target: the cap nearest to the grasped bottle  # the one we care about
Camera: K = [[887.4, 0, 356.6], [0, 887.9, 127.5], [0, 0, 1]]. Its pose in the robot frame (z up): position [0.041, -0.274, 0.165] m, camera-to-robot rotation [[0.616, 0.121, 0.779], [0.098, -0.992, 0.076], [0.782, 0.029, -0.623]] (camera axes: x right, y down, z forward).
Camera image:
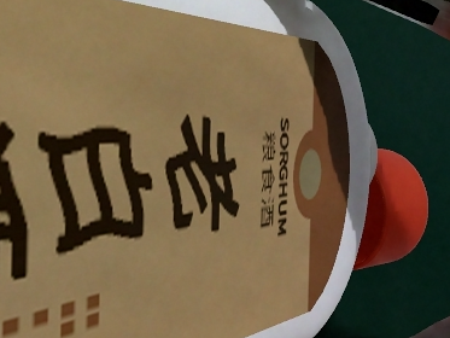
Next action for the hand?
Tilt the grasped bottle's back end 18 deg away from the viewer, pivoting on its leading end. Move the grasped bottle 13.1 mm toward the bottom of the picture and 7.1 mm away from the viewer. Then guide it straight in.
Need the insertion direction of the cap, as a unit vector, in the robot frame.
[0.99, 0.12, 0.00]
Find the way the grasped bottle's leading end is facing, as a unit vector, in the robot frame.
[0.94, 0.11, -0.32]
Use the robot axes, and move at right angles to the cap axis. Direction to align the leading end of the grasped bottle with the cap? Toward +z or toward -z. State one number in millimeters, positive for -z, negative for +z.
+5.4
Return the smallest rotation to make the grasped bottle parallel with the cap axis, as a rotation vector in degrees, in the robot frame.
[2, -18, 0]
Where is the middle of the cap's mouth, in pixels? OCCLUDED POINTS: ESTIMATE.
(338, 210)
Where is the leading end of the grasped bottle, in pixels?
(328, 153)
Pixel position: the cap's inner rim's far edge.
(297, 212)
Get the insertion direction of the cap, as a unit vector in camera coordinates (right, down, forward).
[0.62, 0.00, 0.78]
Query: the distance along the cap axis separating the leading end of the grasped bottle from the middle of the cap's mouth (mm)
10.4 mm
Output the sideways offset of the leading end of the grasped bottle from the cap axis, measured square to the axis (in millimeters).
14.9 mm
